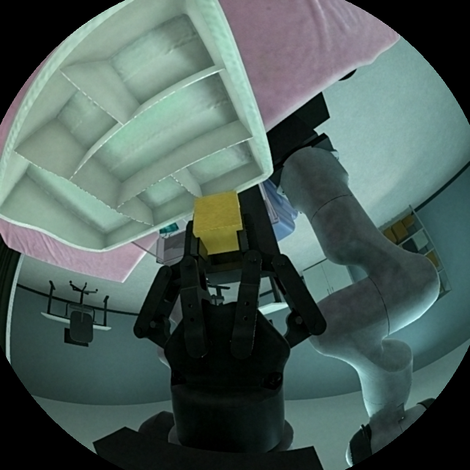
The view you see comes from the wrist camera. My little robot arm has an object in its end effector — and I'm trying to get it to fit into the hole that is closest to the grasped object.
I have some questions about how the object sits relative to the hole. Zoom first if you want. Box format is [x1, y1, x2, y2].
[190, 200, 290, 300]
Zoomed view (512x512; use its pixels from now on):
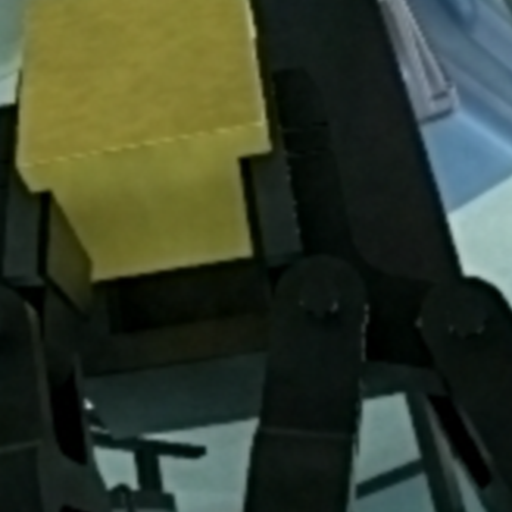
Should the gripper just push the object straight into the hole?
No. Swing the object's tail end 4.6 deg right, pivoting on its leading end. Twist it 2.3 deg counterclockwise, as seen from its tail end. Then slide it straight in.
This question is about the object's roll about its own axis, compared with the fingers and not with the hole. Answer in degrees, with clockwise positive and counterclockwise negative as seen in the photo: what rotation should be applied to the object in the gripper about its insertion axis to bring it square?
+3.6°
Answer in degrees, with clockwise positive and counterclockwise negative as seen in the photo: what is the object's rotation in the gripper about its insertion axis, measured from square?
-3.6°
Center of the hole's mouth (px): (195, 235)
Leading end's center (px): (180, 179)
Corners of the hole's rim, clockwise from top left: (97, 172), (272, 144), (304, 305), (109, 335)
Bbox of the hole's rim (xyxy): [97, 144, 304, 335]
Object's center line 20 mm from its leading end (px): (155, 112)
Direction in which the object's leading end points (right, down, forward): [0.15, 0.54, 0.83]
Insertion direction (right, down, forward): [0.07, 0.54, 0.84]
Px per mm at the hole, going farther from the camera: 4.4
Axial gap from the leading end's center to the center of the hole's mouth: 20.0 mm
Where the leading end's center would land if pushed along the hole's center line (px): (192, 234)
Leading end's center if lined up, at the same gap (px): (183, 180)
